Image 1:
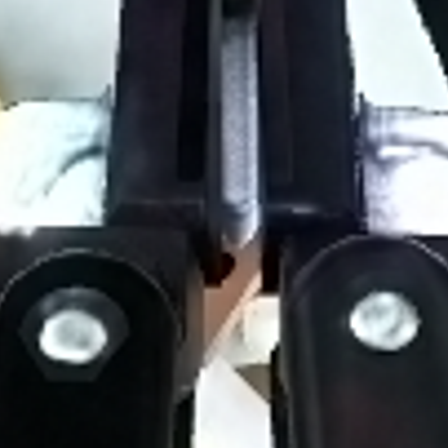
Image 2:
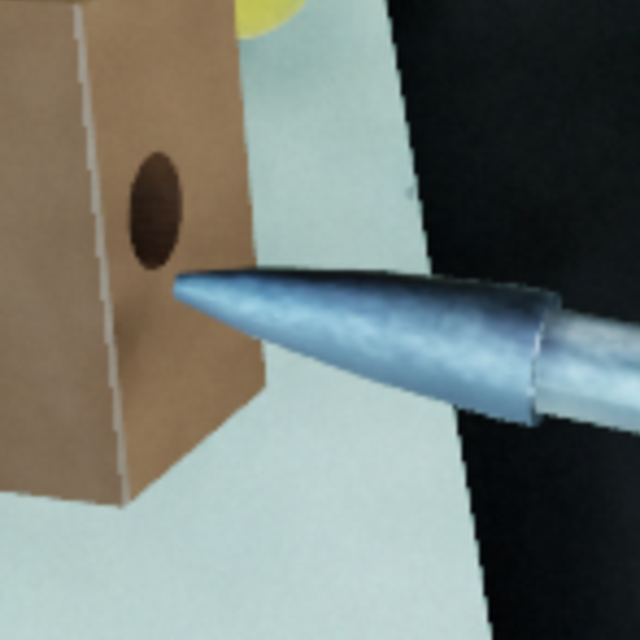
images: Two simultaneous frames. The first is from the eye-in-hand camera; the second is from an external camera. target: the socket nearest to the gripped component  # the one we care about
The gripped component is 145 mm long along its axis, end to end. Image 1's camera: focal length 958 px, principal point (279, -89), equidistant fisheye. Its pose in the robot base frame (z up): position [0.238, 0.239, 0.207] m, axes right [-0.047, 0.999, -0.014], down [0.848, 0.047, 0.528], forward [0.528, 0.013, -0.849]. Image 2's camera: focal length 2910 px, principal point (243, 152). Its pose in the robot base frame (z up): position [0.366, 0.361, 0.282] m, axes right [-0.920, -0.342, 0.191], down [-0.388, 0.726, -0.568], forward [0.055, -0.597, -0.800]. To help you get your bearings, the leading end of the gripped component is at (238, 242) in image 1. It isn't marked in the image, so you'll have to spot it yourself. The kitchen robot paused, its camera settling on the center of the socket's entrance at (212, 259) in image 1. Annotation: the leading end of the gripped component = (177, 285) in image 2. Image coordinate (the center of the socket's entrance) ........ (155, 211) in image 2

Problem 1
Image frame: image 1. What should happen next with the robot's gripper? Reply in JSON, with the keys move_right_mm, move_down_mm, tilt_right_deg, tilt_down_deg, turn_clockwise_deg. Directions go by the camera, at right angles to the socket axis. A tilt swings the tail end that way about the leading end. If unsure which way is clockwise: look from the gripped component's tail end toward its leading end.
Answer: {"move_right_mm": -4.8, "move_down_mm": 2.9, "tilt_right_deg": 0, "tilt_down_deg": 10, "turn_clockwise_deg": 0}
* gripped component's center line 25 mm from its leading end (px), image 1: (237, 194)
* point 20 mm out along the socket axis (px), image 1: (209, 243)
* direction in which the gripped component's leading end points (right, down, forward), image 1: [-0.03, 0.62, 0.78]
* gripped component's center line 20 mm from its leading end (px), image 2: (424, 334)
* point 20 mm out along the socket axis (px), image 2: (391, 229)
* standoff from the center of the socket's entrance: 2.8 mm
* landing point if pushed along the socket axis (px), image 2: (145, 282)
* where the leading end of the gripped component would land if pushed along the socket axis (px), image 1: (238, 244)
